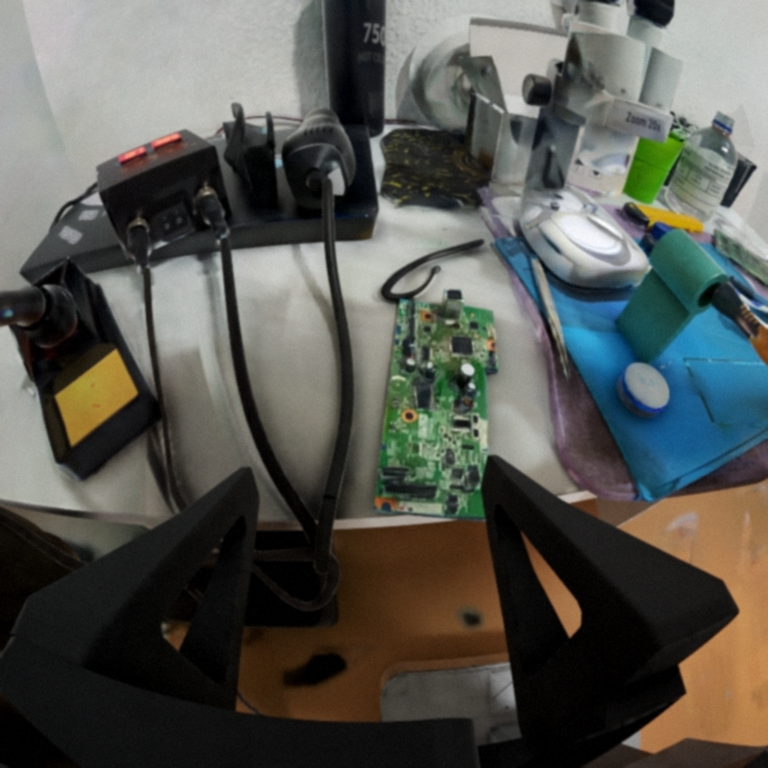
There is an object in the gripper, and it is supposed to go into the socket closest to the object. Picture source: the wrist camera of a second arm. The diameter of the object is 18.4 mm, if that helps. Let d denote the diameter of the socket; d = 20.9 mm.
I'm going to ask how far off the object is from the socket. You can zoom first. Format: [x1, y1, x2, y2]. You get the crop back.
[628, 210, 768, 350]
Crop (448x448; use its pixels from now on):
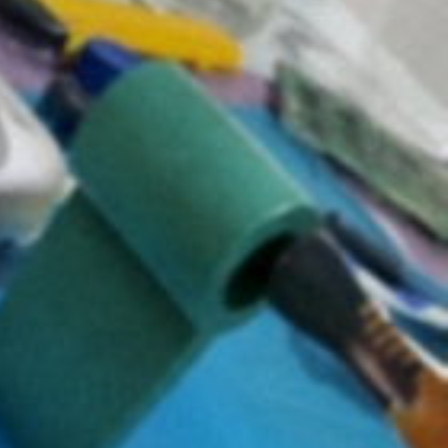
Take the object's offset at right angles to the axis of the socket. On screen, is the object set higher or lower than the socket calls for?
higher
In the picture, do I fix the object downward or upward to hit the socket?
Fix it downward in the picture.
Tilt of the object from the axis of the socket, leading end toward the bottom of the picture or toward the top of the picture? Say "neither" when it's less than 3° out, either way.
down
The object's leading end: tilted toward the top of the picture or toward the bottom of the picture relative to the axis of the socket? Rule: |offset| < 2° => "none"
down
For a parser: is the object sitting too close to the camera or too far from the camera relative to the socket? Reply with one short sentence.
It is too close to the camera.
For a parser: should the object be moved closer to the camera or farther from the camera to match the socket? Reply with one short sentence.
It should be moved farther from the camera.
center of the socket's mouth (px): [261, 272]
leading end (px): [289, 262]
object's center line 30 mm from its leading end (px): [397, 379]
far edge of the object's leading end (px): [299, 275]
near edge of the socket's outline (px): [247, 256]
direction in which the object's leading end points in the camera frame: [-0.23, -0.75, 0.62]
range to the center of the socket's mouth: 25.8 cm
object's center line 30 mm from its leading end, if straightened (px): [388, 388]
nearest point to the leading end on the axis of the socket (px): [276, 290]
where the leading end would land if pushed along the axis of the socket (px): [274, 244]
